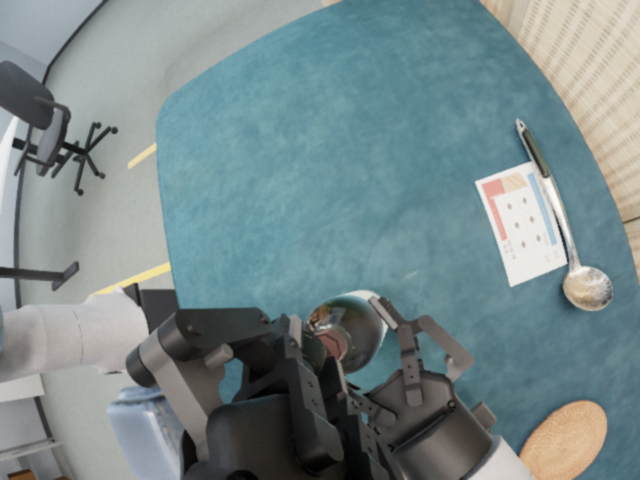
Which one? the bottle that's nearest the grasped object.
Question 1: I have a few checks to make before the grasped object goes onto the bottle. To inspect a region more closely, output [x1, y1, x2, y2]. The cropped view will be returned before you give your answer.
[260, 270, 380, 390]
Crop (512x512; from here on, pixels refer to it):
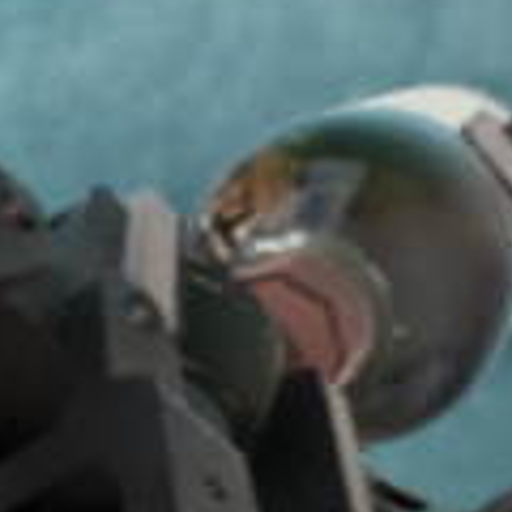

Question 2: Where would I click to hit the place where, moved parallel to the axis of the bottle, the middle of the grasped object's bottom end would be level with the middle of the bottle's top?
[220, 311]

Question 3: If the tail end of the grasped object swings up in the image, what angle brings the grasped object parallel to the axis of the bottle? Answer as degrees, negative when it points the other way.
27

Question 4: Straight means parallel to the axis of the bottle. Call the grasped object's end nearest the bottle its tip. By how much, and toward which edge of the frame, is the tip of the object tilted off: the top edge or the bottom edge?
27° toward the top edge

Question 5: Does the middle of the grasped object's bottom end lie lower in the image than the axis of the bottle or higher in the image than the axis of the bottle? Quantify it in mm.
5.1 mm higher

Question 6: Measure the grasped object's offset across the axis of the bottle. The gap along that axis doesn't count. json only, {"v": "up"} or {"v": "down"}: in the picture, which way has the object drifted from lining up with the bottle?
{"v": "up"}

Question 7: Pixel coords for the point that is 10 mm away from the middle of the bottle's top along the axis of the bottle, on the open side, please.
[248, 362]

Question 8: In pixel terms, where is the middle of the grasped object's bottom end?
[181, 335]

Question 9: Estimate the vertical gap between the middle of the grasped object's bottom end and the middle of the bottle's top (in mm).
16.8

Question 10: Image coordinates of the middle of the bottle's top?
[268, 346]

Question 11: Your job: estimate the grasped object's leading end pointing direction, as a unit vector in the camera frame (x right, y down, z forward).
[0.23, -0.34, 0.91]
